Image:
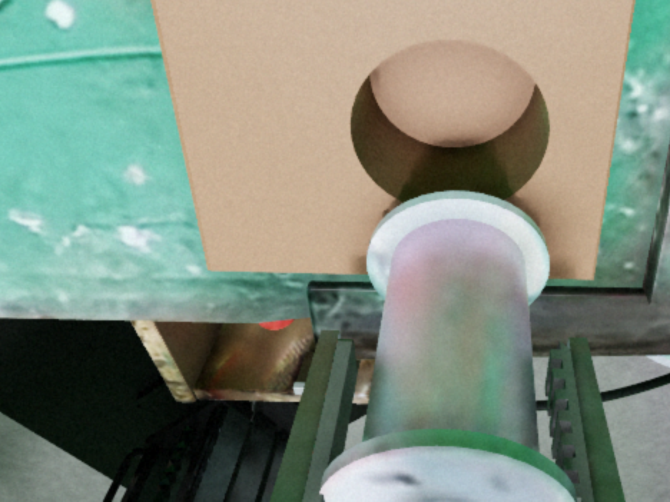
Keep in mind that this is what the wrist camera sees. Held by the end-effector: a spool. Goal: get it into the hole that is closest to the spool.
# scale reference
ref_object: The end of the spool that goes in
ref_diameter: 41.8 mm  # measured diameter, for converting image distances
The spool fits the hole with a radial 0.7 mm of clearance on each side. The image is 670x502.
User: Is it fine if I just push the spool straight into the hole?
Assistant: No. Tilt the spool's rear end 5.2° nearer to the camera, pivoting on its leading end. Shift the spool 0.003 m to the left and 0.031 m nearer to the camera. Then guide it straight in.
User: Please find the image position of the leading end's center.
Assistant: (458, 260)
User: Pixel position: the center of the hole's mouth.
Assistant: (449, 132)
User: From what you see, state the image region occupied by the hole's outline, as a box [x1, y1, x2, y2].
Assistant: [351, 39, 549, 213]
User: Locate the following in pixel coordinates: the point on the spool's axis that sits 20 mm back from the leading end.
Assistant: (455, 333)
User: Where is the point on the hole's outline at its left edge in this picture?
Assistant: (350, 129)
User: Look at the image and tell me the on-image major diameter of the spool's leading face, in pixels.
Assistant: 180
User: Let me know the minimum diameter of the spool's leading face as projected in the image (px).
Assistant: 128
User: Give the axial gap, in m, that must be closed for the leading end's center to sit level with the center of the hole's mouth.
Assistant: 0.005 m
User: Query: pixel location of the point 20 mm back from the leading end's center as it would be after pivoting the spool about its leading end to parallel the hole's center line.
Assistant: (456, 327)
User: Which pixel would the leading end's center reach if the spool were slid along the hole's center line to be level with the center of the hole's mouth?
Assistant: (458, 246)
